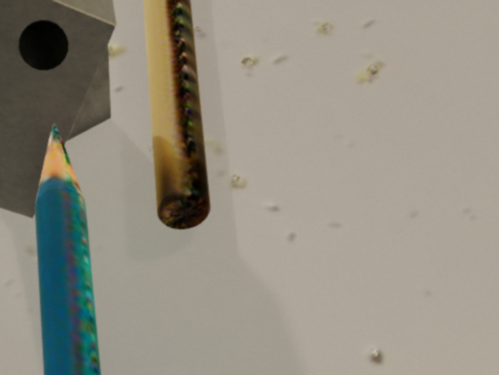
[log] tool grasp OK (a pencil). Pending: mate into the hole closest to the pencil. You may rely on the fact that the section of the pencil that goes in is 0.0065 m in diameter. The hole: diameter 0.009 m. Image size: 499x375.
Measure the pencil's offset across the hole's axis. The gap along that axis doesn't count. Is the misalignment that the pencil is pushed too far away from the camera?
No
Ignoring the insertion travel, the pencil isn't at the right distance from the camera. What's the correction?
Move it farther from the camera.
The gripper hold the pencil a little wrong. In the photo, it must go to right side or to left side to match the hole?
Left side
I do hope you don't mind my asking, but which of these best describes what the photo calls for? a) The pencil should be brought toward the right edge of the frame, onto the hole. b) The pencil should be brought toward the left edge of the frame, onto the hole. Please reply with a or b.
b
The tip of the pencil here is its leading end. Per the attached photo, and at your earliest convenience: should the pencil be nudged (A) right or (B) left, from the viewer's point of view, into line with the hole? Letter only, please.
B
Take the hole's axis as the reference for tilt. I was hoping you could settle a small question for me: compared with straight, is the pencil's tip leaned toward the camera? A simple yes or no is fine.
Yes
